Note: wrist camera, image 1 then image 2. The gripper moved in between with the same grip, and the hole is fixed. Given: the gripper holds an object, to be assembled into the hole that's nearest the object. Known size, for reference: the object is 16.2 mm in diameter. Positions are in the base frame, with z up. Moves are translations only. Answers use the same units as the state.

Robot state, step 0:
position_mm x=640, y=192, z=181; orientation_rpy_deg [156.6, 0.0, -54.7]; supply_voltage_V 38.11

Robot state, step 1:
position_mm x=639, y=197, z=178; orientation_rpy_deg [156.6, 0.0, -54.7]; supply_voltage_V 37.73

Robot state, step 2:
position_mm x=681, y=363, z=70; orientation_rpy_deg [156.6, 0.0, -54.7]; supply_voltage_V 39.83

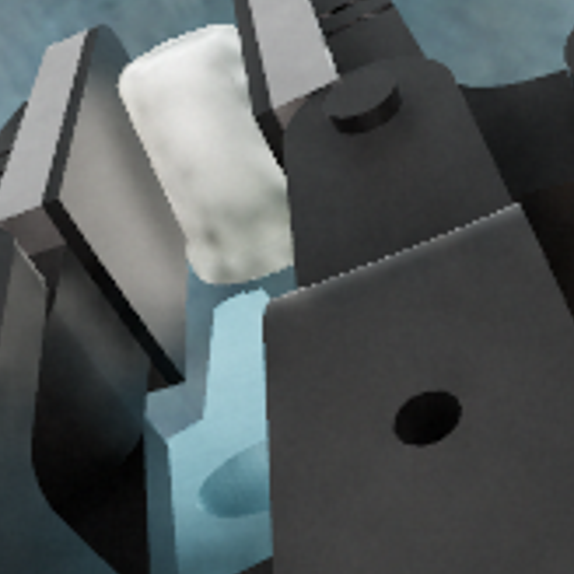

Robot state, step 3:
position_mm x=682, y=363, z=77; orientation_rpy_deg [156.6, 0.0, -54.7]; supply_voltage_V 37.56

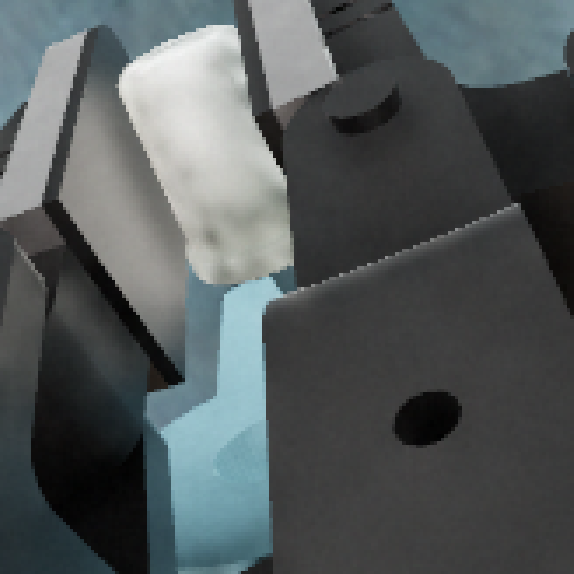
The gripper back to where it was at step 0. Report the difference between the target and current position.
x=-42, y=-171, z=104
